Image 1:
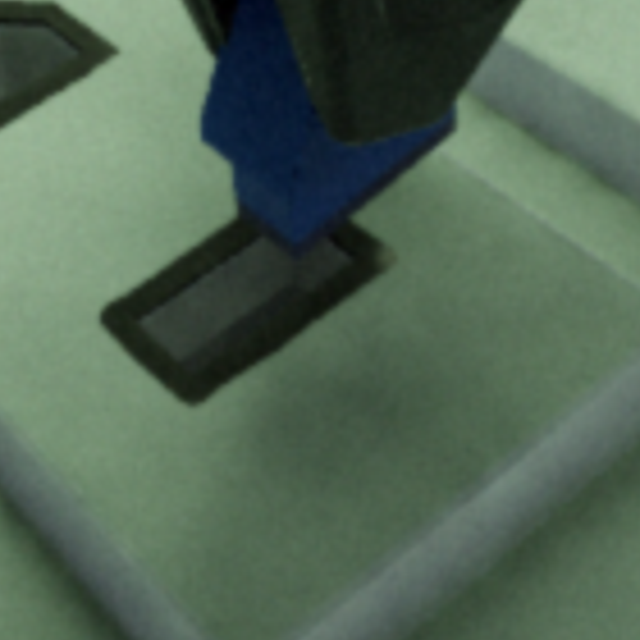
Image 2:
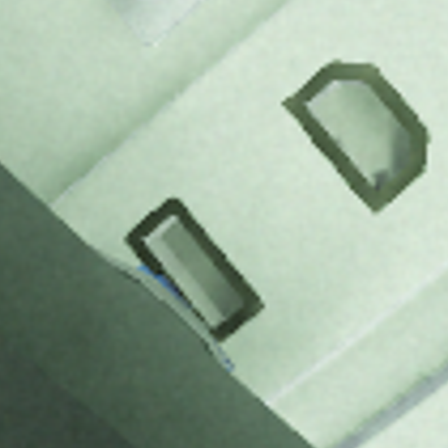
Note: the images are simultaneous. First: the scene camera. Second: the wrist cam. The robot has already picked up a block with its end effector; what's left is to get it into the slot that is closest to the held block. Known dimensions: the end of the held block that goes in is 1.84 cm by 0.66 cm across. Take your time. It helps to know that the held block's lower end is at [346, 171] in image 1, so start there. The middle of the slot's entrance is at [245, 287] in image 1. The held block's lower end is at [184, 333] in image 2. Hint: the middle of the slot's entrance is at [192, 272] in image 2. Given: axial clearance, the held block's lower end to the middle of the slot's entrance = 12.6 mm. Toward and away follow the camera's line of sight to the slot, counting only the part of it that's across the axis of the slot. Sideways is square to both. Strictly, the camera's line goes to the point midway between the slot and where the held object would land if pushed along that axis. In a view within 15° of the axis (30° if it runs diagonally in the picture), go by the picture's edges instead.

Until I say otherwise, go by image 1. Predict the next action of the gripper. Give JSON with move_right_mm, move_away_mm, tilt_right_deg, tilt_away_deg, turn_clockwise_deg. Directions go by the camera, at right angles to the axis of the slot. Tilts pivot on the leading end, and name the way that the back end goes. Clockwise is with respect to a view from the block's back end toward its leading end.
{"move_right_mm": -7.8, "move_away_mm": -3.0, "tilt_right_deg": 4, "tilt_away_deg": 5, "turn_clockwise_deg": 1}
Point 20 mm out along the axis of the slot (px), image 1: [247, 129]
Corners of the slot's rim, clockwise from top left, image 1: [132, 318], [295, 206], [358, 257], [192, 375]
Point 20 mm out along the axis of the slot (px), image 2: [159, 288]
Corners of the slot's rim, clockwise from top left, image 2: [140, 240], [173, 213], [246, 304], [211, 330]
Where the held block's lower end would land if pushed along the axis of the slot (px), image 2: [204, 320]
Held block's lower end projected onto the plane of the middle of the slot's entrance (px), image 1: [340, 269]
